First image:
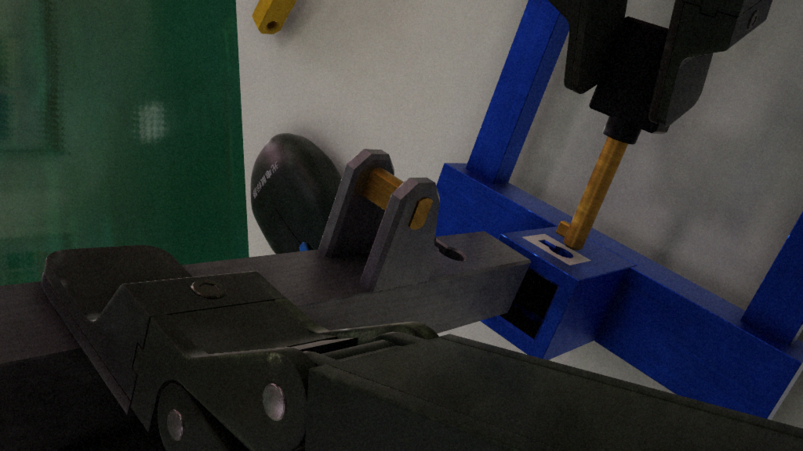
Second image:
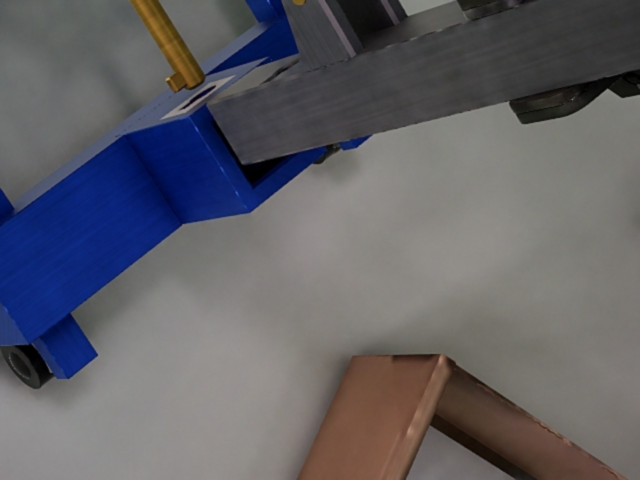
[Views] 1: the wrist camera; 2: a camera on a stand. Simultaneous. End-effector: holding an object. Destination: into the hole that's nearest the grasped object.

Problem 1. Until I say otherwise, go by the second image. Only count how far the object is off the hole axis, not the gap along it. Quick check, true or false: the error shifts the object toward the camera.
True
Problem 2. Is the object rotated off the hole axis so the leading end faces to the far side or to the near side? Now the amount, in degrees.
near side, 1°
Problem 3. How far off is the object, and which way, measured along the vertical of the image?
5.4 mm toward the top
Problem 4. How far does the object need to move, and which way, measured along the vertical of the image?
5.4 mm toward the bottom
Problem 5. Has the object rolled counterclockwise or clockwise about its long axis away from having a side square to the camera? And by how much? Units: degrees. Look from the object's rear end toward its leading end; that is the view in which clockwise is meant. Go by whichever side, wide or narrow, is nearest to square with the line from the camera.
counterclockwise, 17°
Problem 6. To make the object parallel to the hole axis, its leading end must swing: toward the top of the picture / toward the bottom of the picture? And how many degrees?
up, 1°
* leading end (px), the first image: (495, 271)
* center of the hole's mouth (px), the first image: (519, 297)
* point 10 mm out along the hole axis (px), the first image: (503, 302)
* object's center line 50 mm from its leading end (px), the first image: (394, 292)
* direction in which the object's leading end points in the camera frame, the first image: [0.64, -0.06, 0.76]
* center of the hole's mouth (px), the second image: (259, 134)
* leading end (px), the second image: (249, 116)
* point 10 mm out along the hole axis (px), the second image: (277, 129)
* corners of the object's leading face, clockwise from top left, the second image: (203, 104), (256, 66), (293, 128), (242, 167)
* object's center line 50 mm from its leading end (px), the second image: (348, 87)
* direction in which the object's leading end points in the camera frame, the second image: [-0.53, 0.09, 0.85]
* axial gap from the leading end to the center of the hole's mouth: 11.1 mm
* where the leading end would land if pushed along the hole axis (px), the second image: (229, 121)
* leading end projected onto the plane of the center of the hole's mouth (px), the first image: (514, 267)
